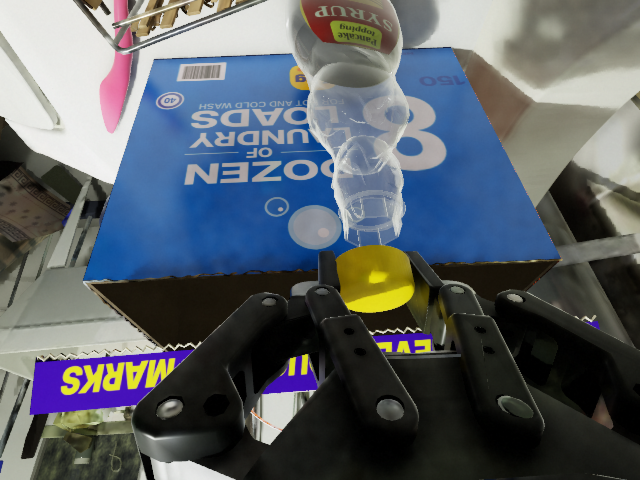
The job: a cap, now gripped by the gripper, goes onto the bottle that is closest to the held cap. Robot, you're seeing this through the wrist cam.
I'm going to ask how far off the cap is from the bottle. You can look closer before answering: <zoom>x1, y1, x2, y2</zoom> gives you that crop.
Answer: <zoom>250, 180, 440, 370</zoom>
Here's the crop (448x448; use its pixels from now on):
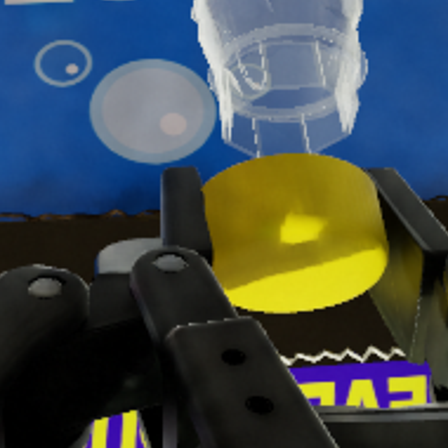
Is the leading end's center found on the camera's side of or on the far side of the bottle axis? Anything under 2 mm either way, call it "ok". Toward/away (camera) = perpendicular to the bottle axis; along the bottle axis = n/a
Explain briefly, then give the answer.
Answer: Leading end at (283, 203), bottle at (289, 124)
Gap along the axis ≈ 24.2 mm
Pushed straight on, it lands at (268, 102)
Its miss has a component of 24.9 px towards the camera
Scale that way ≈ 2.65 px/mm
Offset = 24.9 / 2.65 = 9.4 mm
Answer: camera's side
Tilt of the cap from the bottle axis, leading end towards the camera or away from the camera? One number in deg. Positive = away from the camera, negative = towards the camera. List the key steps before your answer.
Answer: If it were straight, the cap would be seen about 62° from end-on
It's seen about 58° from end-on
Its rear end leans 62 - 58 = 4° towards the camera, so its leading end points away from the camera
Answer: 4
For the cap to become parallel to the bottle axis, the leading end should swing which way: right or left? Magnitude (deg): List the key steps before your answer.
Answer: Leading end at (283, 203)
10 mm back along its center line: (290, 248)
If it were straight, that would be at (291, 250)
The difference has a component of 0.1 px left
At about 5.4 px/mm, that's 0.1 / 5.4 = 0.0 mm
Its rear end leans asin(0.0 / 10) = 0° that way
Answer: 0°
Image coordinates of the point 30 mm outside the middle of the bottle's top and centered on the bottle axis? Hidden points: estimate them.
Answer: (310, 248)
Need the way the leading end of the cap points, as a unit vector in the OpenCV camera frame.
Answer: [-0.04, -0.80, 0.60]
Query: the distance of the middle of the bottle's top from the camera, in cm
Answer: 18.7 cm
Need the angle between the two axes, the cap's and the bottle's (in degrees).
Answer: 3
